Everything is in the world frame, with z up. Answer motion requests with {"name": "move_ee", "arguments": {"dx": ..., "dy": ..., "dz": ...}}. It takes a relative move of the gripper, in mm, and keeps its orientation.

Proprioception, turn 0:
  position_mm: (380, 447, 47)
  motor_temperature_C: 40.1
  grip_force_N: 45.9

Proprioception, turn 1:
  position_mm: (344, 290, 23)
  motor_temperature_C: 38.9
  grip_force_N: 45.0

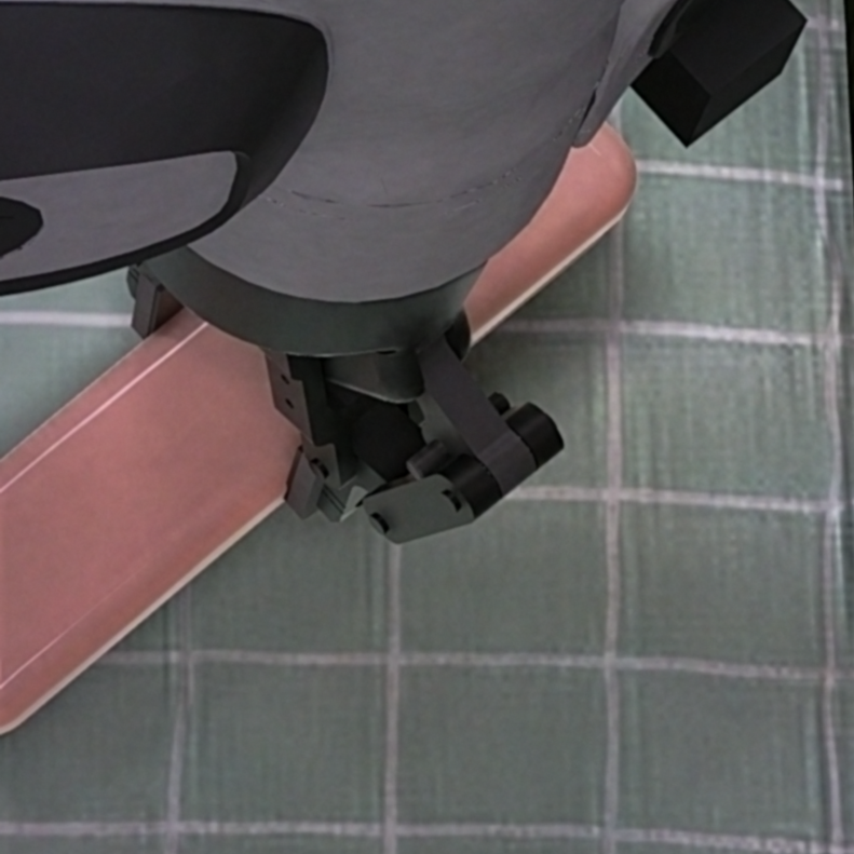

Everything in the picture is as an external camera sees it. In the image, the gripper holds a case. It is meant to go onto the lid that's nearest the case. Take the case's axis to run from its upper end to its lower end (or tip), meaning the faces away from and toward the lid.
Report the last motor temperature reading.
38.9 C
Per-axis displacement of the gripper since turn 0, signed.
(-36, -157, -24)
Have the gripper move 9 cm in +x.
{"name": "move_ee", "arguments": {"dx": 90, "dy": 0, "dz": 0}}
